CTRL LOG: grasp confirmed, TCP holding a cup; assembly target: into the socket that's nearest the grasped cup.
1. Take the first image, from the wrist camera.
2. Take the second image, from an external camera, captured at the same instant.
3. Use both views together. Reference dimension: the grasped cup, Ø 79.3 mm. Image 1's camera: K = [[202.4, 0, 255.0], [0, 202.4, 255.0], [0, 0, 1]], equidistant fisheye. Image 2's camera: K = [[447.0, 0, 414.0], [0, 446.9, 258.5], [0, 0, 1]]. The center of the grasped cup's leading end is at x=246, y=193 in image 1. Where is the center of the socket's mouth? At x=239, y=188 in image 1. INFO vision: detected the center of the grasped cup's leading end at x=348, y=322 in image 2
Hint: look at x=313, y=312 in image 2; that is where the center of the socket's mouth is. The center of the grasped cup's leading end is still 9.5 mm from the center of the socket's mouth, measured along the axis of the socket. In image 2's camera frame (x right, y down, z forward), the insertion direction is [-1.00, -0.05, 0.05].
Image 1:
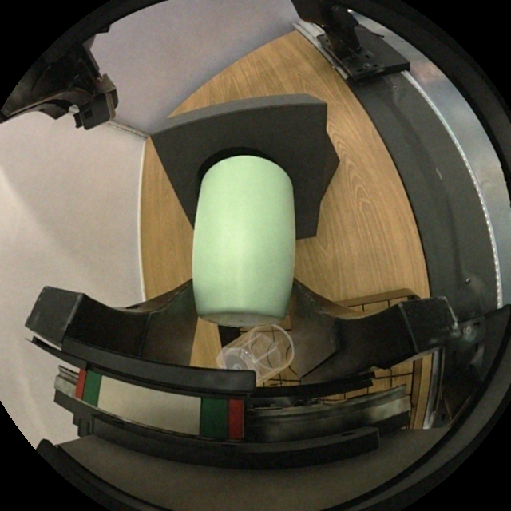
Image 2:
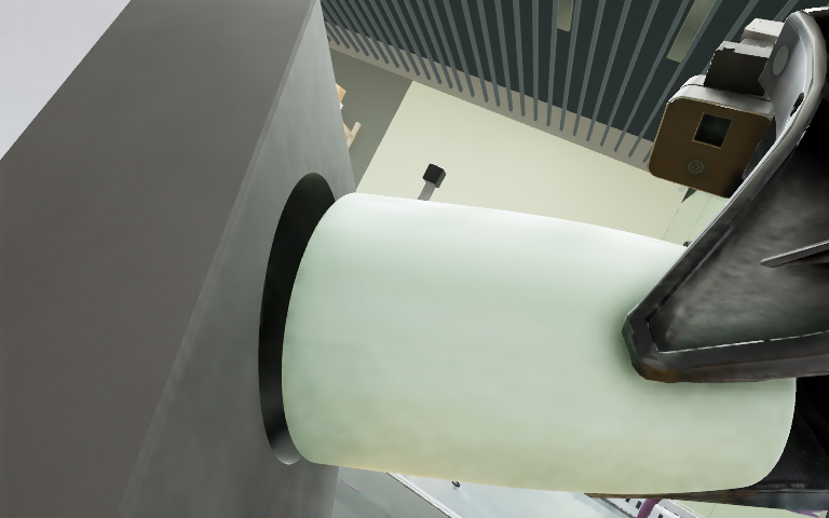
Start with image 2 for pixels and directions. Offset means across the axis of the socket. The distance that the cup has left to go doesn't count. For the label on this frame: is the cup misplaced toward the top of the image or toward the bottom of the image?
Bottom
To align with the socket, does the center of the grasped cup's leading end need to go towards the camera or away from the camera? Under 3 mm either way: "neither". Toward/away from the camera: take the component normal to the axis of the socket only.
towards
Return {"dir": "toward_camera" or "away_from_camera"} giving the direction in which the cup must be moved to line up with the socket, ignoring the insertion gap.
{"dir": "toward_camera"}
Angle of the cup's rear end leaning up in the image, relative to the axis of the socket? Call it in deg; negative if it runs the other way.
-4
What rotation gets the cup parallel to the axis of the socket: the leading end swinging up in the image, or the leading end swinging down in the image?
down
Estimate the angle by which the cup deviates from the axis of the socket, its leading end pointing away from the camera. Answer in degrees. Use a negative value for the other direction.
10
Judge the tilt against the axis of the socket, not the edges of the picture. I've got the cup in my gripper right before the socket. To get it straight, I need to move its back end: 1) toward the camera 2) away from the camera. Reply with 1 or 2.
2
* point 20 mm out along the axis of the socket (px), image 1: x=240, y=202
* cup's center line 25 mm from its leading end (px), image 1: x=245, y=216
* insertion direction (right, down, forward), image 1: [-0.10, -0.79, 0.60]
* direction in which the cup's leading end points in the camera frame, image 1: [0.01, -0.88, 0.48]
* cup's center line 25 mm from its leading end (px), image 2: x=427, y=332
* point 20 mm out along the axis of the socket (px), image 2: x=380, y=315
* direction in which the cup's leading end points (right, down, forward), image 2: [-0.97, -0.08, 0.23]
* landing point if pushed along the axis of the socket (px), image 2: x=317, y=320
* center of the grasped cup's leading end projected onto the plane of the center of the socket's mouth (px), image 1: x=245, y=187
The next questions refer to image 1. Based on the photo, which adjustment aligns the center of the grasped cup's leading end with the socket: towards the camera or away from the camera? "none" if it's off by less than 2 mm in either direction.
none
